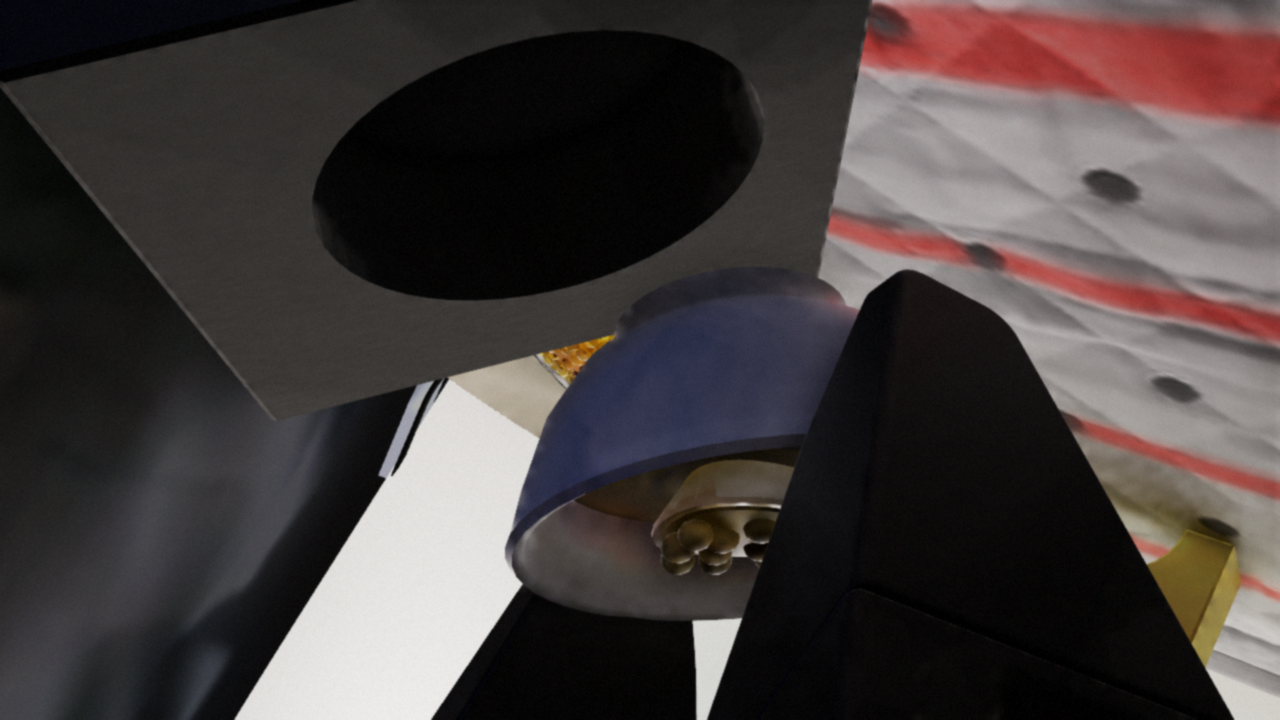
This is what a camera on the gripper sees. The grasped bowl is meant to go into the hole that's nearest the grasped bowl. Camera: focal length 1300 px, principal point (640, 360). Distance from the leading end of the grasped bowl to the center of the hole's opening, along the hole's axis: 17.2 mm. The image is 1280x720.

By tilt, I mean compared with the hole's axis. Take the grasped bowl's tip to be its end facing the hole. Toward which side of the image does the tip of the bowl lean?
Right
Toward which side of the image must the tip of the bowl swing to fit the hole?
Left
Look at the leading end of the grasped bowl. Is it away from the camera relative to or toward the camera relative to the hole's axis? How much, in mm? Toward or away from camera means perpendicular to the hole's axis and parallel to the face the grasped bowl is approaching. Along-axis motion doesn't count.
Away, 4 mm
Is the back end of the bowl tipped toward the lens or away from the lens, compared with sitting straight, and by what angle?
Toward the lens, 4.6°
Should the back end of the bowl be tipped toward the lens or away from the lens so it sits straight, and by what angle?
Away from the lens, 4.6°
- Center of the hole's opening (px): (544, 184)
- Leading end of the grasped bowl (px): (730, 328)
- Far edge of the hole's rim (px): (584, 282)
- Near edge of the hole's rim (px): (490, 48)
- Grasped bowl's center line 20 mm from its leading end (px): (759, 543)
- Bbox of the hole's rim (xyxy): [312, 31, 764, 300]
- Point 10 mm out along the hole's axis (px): (570, 278)
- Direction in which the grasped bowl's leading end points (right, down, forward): [-0.09, -0.88, 0.46]
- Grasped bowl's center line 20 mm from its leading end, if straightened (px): (799, 541)
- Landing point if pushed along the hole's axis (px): (678, 168)
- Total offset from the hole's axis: 13 mm
